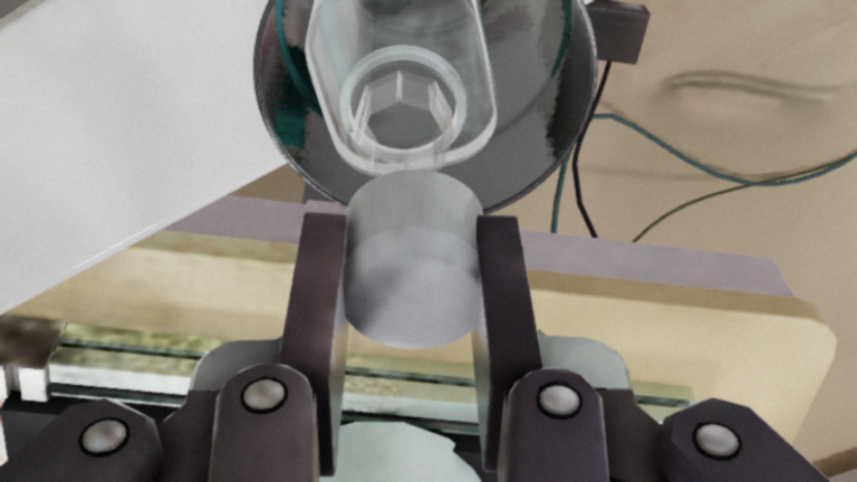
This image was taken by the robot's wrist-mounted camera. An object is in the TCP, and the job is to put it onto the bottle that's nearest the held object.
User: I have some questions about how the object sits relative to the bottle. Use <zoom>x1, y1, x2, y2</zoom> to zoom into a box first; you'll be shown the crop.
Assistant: <zoom>230, 0, 590, 360</zoom>
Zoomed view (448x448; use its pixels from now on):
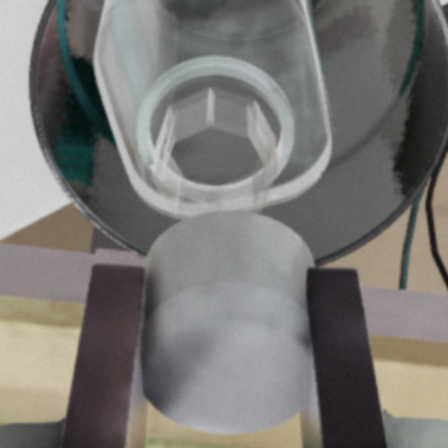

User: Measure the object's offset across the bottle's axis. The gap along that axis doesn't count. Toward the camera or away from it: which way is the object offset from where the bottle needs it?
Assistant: Away

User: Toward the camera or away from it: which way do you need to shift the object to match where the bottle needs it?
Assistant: Toward

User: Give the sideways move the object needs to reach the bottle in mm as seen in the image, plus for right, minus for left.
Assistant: -2.1 mm

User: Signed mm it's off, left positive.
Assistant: -2.1 mm

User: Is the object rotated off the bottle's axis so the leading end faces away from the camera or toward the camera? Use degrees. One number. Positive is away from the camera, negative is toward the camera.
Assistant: -12.4

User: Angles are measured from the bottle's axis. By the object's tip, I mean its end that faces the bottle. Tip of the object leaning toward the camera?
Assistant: Yes

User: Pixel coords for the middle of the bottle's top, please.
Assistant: (214, 175)

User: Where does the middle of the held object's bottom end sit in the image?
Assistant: (229, 271)

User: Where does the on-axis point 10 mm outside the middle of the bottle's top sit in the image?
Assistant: (214, 210)

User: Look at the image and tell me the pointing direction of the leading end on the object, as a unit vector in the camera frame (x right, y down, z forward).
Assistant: [-0.01, -0.73, 0.68]

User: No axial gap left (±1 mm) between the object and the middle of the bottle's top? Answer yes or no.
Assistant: No

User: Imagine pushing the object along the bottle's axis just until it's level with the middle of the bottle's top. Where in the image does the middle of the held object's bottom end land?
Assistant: (229, 209)

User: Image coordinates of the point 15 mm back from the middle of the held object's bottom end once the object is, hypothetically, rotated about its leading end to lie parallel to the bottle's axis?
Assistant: (230, 337)
